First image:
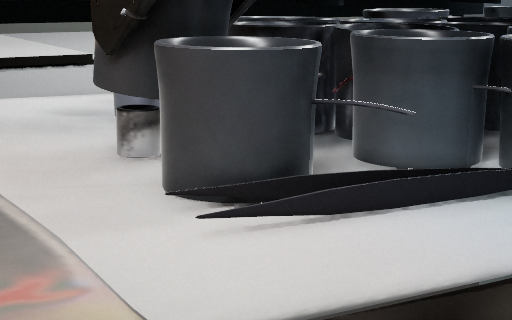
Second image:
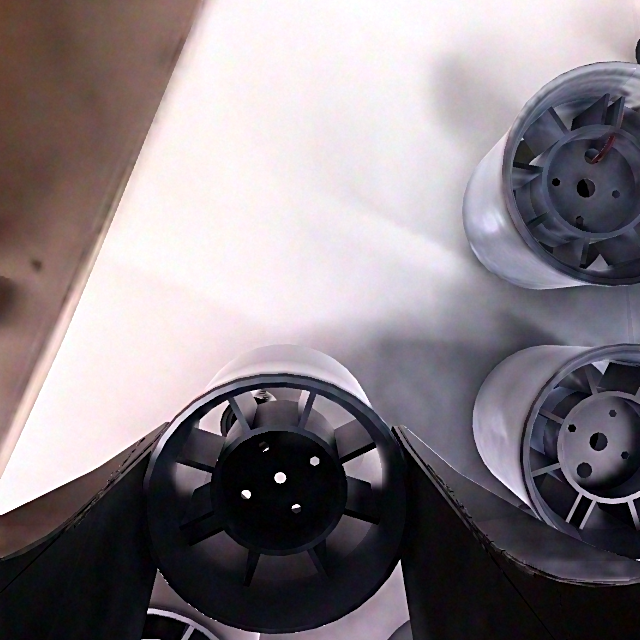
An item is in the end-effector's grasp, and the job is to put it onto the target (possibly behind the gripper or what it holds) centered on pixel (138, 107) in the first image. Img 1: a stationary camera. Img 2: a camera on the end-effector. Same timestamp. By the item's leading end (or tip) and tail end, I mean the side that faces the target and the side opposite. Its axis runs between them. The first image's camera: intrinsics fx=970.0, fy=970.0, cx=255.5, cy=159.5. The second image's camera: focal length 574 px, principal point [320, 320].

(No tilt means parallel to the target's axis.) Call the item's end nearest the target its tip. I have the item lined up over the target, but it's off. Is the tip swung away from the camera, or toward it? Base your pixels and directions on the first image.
Away from the camera.

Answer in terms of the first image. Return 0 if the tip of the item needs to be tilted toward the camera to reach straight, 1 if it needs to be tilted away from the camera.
0

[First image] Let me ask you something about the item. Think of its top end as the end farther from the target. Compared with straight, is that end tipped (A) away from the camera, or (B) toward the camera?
B

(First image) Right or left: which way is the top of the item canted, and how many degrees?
Right, 5.4 degrees

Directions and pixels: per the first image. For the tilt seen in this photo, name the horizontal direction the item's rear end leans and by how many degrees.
Right, 5.4°

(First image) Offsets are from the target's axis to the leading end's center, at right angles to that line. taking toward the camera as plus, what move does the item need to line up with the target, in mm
+7.9 mm

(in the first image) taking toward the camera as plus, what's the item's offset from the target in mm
-7.9 mm

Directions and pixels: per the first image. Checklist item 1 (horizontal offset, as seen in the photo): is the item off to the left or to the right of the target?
Right
